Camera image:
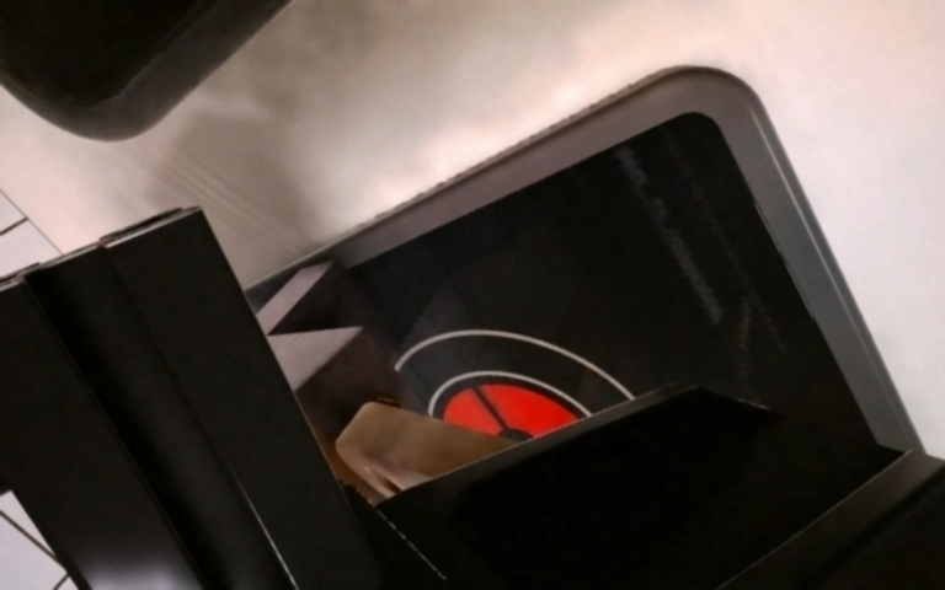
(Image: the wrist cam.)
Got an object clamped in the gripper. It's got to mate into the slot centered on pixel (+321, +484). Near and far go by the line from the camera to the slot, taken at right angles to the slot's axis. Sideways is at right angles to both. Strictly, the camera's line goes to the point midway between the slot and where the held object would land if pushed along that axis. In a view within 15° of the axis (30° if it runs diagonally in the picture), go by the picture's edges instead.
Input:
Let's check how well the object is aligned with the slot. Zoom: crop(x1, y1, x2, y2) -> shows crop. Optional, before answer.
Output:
crop(190, 270, 510, 590)
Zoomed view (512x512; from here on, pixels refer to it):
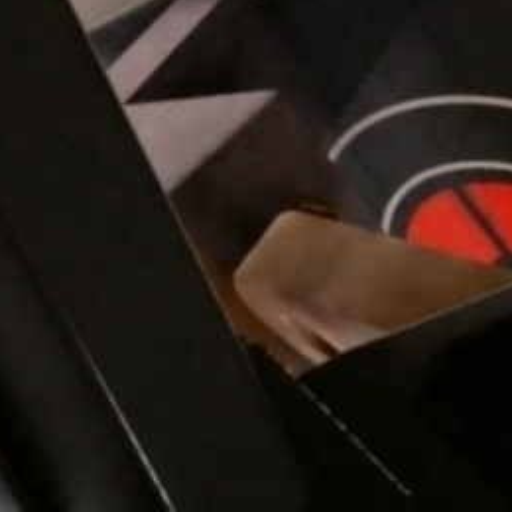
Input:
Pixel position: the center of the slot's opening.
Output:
(211, 342)
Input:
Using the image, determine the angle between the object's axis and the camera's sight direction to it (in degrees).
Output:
34°
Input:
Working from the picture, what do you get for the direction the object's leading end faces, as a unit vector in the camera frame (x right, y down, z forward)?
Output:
[-0.65, -0.01, 0.76]
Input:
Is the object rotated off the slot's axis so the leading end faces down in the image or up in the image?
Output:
Up
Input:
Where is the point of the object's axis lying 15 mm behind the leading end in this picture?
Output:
(369, 316)
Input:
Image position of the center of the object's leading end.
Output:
(283, 287)
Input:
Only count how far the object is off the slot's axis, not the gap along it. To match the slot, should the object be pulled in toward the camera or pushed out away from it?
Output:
Pulled in
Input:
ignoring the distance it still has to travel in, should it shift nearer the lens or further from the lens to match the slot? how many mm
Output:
nearer the lens, 3 mm
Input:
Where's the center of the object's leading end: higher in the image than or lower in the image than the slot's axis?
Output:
Higher
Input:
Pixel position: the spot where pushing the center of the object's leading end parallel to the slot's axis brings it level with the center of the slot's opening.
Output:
(257, 281)
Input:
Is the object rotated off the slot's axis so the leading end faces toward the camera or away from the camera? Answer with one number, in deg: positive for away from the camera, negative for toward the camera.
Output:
-6
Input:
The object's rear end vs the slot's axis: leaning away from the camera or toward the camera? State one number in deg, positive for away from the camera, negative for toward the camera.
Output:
6
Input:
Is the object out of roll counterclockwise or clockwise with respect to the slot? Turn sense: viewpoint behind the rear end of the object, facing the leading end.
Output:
Counterclockwise
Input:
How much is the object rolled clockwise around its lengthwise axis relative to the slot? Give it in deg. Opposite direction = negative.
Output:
-8
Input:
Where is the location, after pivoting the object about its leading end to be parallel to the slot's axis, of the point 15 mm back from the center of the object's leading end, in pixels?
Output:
(358, 303)
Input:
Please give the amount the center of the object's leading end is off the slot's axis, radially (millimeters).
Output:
8 mm
